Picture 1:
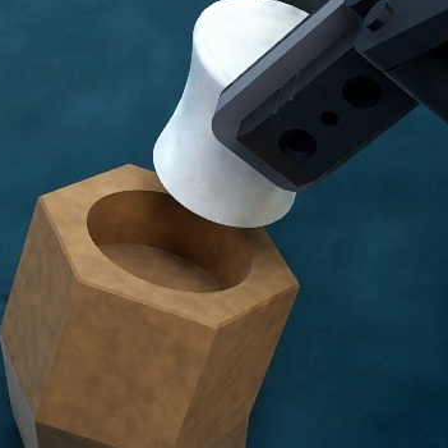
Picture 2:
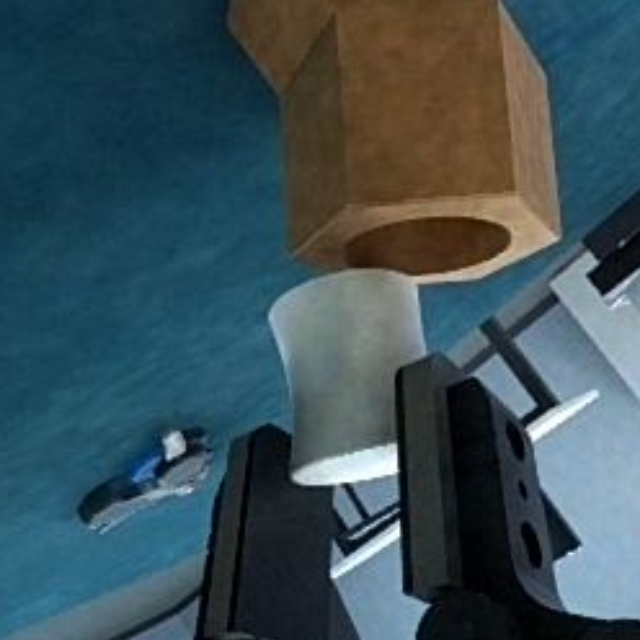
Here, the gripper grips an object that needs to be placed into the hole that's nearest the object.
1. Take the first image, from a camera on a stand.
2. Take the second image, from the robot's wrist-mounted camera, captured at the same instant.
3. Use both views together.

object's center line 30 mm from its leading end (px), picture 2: (377, 459)
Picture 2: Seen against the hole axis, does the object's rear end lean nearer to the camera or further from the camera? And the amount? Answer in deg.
nearer, 9°
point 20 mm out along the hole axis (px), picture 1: (201, 149)
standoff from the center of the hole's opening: 0.0088 m
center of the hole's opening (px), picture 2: (425, 250)
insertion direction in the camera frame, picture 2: [-0.07, -0.99, 0.09]
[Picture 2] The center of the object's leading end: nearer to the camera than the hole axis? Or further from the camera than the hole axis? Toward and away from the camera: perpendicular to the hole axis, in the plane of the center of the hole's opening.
further
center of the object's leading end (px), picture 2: (344, 306)
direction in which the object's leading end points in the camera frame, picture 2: [-0.21, -0.95, 0.25]
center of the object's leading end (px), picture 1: (225, 171)
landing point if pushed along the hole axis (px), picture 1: (211, 209)
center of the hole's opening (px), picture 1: (170, 239)
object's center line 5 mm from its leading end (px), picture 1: (233, 153)
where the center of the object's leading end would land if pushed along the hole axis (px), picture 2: (341, 261)
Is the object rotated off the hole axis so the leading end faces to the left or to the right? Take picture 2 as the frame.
left
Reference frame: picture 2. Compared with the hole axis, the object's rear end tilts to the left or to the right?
right
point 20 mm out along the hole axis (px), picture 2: (433, 356)
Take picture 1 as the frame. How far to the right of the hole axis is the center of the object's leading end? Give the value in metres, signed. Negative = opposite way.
+0.0054
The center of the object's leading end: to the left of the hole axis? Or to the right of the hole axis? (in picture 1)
right
